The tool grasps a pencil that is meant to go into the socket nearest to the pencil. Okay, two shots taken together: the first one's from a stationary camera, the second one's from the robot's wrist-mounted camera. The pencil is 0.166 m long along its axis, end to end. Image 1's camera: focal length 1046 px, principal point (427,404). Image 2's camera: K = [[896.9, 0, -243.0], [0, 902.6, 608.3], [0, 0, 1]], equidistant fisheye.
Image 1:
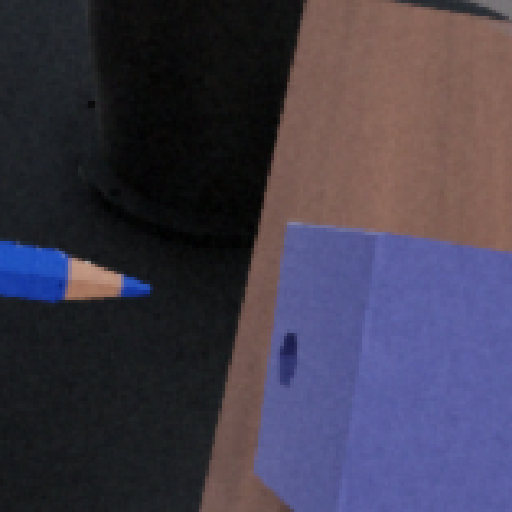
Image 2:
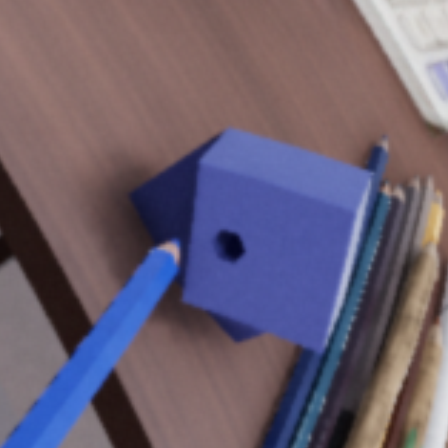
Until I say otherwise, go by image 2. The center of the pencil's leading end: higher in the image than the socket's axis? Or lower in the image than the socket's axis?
higher
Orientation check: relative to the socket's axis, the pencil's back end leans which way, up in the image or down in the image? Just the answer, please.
up
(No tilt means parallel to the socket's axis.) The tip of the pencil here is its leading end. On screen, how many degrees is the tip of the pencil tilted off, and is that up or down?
2°, down
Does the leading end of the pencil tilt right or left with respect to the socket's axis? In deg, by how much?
left, 2°
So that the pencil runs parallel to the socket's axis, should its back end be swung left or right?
left
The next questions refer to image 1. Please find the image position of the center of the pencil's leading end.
(149,289)
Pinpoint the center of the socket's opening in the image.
(287,359)
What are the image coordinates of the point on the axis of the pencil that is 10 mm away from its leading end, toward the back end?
(73,278)
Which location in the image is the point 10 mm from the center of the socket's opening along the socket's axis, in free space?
(216,352)
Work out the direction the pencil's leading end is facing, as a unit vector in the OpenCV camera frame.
[0.88, 0.10, 0.47]
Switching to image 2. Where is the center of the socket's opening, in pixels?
(228,246)
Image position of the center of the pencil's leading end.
(177,242)
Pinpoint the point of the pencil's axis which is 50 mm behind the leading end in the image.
(97,354)
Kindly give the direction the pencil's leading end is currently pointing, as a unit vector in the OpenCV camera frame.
[0.60, -0.66, 0.45]
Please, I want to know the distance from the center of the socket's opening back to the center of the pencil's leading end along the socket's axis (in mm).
18.3 mm
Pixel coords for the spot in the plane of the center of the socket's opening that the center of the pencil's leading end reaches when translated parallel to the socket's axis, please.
(201,211)
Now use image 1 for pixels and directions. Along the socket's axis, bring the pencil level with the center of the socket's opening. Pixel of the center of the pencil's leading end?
(279,305)
